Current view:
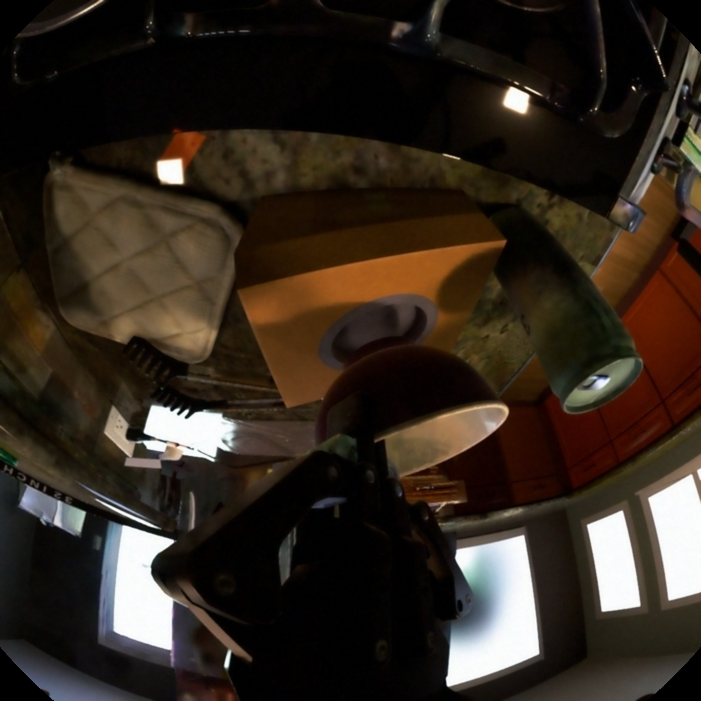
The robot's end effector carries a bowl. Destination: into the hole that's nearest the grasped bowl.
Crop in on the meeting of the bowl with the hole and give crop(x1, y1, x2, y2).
crop(250, 220, 520, 490)
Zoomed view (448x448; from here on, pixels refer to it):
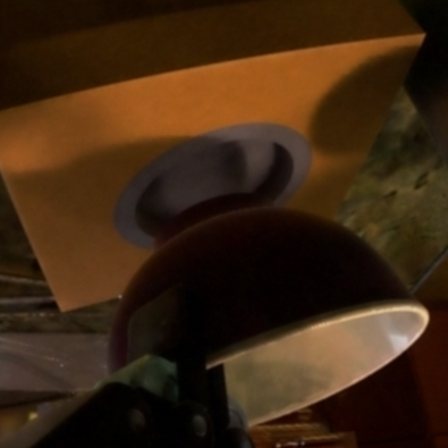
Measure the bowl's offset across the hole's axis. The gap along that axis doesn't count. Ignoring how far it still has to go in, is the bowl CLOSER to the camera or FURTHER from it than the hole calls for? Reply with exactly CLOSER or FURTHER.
CLOSER
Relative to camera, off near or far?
Near
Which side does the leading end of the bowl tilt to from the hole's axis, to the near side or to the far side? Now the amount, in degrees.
4 deg to the far side
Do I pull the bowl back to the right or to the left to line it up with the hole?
right
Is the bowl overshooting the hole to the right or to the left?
left
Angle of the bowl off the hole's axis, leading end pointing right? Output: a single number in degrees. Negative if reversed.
1
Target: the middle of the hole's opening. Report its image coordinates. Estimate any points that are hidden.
(216, 195)
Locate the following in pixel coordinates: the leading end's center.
(216, 234)
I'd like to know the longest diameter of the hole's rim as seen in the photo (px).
169
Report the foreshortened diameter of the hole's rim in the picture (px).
84
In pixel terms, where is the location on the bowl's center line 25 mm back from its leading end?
(237, 290)
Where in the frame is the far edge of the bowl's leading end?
(228, 262)
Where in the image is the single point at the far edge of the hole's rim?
(229, 229)
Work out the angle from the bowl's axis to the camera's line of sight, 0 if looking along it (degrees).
60
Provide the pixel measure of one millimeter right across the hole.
2.4
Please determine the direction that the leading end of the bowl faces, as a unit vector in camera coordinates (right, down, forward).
[-0.26, -0.79, 0.55]
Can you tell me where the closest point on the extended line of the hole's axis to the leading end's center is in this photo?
(232, 233)
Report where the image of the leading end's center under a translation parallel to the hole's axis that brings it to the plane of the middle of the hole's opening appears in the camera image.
(200, 196)
